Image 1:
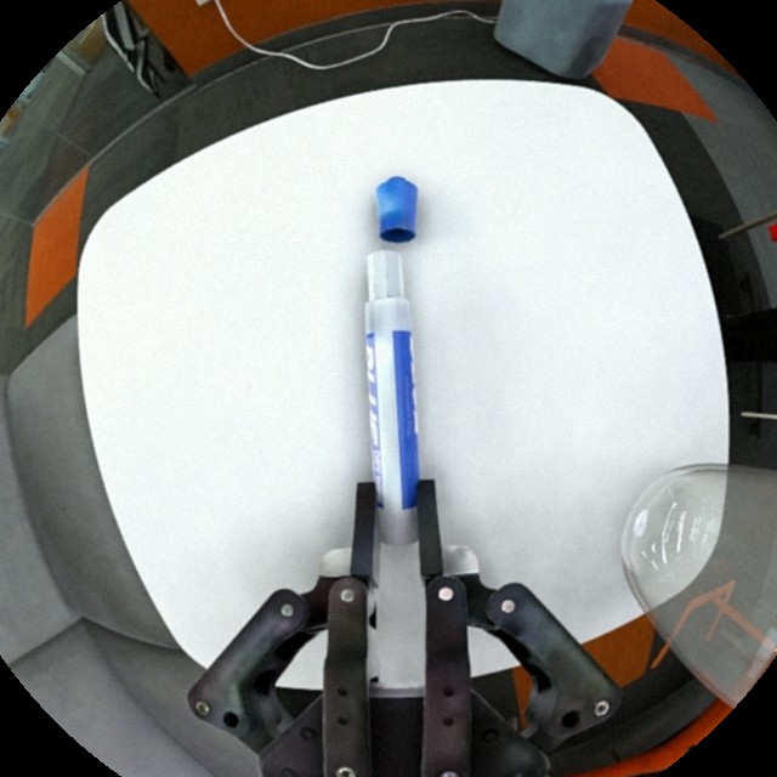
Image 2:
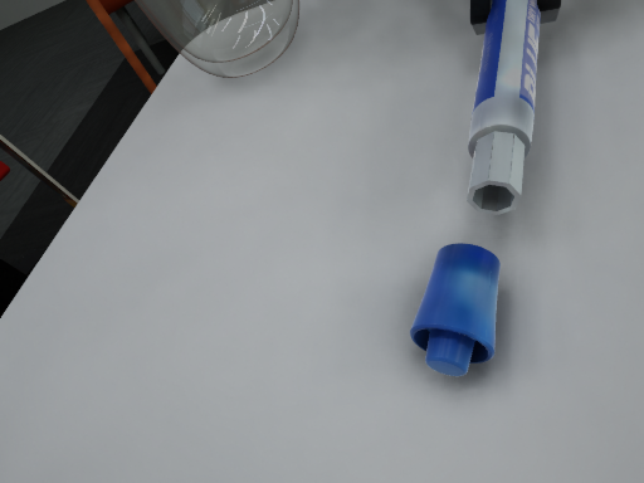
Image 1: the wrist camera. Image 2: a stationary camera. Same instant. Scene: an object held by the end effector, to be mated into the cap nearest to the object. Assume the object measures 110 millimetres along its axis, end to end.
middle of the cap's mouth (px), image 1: (397, 235)
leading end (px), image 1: (384, 256)
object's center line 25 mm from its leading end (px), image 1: (388, 318)
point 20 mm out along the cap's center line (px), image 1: (397, 279)
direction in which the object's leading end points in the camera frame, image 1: [-0.05, -1.00, -0.03]
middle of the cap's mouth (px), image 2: (467, 261)
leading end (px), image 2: (492, 198)
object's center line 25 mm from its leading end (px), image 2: (500, 133)
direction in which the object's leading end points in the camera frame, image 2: [-0.30, 0.79, -0.53]
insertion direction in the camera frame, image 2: [-0.34, 0.80, -0.50]
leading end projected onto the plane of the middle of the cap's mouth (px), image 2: (484, 240)
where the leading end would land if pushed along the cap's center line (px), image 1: (384, 226)
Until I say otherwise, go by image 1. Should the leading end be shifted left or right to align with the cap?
right
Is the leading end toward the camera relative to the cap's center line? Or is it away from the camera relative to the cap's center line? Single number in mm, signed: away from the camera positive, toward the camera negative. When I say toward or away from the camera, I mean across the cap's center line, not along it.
-9.2
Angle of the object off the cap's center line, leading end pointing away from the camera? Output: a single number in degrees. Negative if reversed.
0
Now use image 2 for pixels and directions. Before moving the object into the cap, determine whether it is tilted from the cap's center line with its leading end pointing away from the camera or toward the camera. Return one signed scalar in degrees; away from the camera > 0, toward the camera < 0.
-1
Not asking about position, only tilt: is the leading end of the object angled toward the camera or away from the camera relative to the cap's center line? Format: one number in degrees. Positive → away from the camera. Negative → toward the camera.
-1
